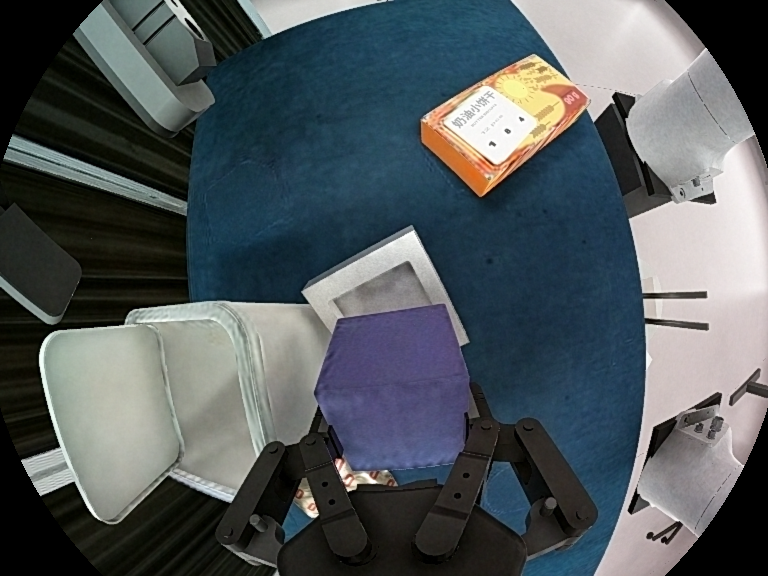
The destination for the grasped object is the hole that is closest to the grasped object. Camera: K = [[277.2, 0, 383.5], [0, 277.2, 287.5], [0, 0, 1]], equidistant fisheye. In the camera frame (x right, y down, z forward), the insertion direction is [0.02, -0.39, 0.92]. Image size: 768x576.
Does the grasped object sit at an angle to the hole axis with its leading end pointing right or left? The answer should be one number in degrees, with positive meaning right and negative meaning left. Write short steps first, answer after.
Leading end at [399, 354]
50 mm back along its center line: [400, 408]
If it were straight, that would be at [401, 407]
The difference has a component of 0.7 px left
At about 1.81 px/mm, that's 0.7 / 1.81 = 0.4 mm
Its rear end leans asin(0.4 / 50) = 0° that way
=> 0

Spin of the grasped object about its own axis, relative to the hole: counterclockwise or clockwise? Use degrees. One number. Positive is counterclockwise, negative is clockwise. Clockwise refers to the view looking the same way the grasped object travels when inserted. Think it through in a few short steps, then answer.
Across its leading end, its midline runs from [350, 360] to [448, 347]
Matched to the hole, that would run from [356, 372] to [444, 334]
So it's rolled about 19° clockwise
=> -19

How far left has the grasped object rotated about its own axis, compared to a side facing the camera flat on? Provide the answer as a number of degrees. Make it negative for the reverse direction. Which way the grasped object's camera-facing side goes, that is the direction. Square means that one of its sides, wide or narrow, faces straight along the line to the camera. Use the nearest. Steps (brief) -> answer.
Across its leading end, its midline runs from [350, 360] to [448, 347]
Square to the camera, that would run from [349, 355] to [448, 352]
So it's rolled about 7° left
=> 7

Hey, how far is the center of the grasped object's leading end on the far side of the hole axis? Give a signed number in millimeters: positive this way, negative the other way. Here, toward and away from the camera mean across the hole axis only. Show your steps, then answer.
Leading end at [399, 354], hole at [389, 320]
Gap along the axis ≈ 33.6 mm
Pushed straight in, it lands at [398, 329]
Its miss has a component of 9.8 px away from the camera
Scale that way ≈ 1.08 px/mm
Offset = 9.8 / 1.08 = 9.1 mm
=> 9.1

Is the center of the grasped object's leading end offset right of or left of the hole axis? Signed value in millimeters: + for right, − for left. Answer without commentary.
6.6

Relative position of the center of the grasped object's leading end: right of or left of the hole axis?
Right
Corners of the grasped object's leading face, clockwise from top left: [338, 316], [445, 301], [450, 384], [361, 395]
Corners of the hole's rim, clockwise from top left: [326, 302], [408, 259], [448, 336], [373, 368]
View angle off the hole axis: 30°
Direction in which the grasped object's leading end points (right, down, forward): [0.03, -0.40, 0.92]
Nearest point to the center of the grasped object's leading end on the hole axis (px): [389, 344]
